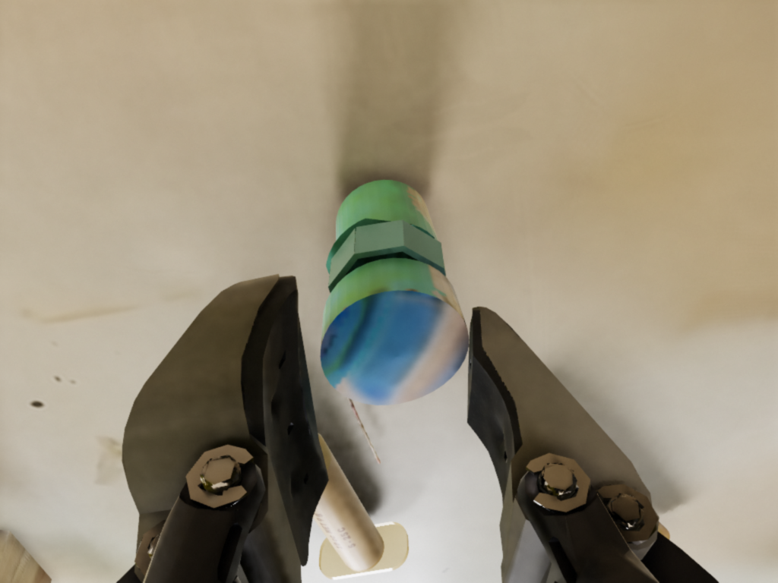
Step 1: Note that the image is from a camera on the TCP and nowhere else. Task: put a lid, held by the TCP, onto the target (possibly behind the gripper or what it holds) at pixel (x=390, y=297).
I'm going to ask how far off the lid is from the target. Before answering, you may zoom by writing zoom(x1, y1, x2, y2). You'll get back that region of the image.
zoom(240, 190, 480, 430)
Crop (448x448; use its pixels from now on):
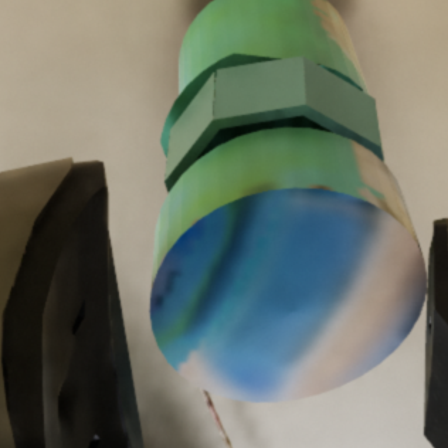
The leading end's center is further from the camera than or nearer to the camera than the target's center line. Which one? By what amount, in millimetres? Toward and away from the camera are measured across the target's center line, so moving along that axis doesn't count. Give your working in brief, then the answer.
Leading end at (279, 238), target at (280, 200)
Gap along the axis ≈ 1.7 mm
Pushed straight on, it lands at (279, 228)
Its miss has a component of 27.7 px further from the camera
Scale that way ≈ 6.19 px/mm
Offset = 27.7 / 6.19 = 4.5 mm
So: Further, 4.5 mm
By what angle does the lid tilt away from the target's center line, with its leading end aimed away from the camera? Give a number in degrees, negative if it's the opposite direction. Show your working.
If it were straight, the lid would be seen about 42° from end-on
It's seen about 36° from end-on
Its tail end leans 42 - 36 = 6° nearer to the camera, so its leading end points further from the camera
So: 6
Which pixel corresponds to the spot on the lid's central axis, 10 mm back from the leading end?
(281, 289)
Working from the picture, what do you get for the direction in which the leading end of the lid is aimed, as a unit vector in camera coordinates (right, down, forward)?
[-0.02, -0.56, 0.83]
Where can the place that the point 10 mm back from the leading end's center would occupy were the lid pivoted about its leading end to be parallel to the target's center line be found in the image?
(281, 295)
